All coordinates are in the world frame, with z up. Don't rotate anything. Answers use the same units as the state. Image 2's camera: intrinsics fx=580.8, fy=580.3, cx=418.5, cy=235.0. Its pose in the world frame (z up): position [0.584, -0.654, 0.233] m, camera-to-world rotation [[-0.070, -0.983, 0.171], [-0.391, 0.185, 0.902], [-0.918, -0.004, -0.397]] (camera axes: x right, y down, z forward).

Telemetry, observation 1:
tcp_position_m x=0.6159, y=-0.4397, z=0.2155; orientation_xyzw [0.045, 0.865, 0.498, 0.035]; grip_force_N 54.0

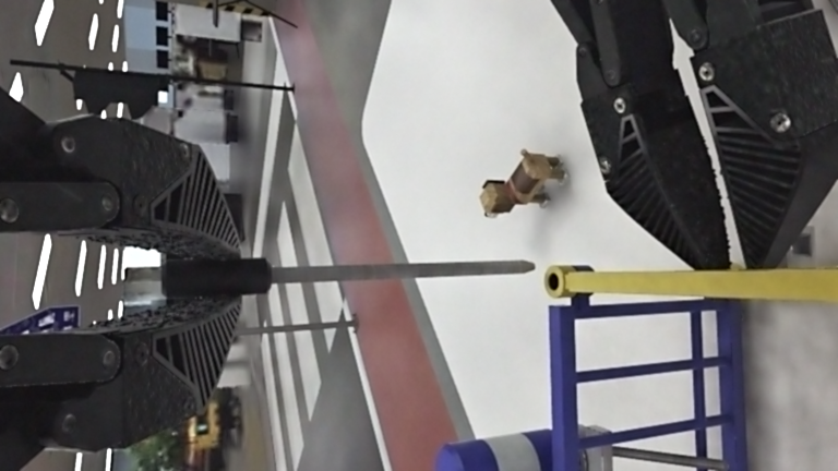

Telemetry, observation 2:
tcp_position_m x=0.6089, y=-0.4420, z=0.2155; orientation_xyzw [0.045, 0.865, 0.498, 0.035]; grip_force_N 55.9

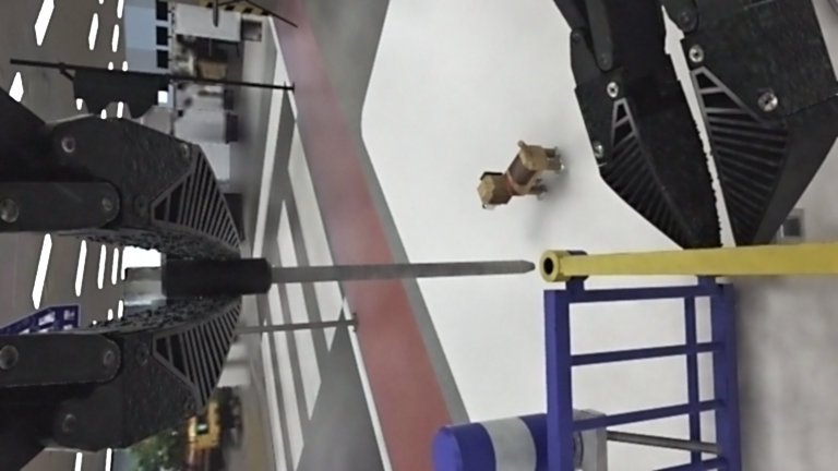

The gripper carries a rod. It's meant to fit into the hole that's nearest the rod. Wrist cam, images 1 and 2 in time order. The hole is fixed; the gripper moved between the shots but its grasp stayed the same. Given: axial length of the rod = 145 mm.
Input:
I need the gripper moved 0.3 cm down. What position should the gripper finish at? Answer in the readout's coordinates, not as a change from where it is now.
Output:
x=0.6089, y=-0.4420, z=0.2125
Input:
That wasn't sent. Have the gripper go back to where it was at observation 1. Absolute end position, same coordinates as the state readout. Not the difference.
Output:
x=0.6159, y=-0.4397, z=0.2155
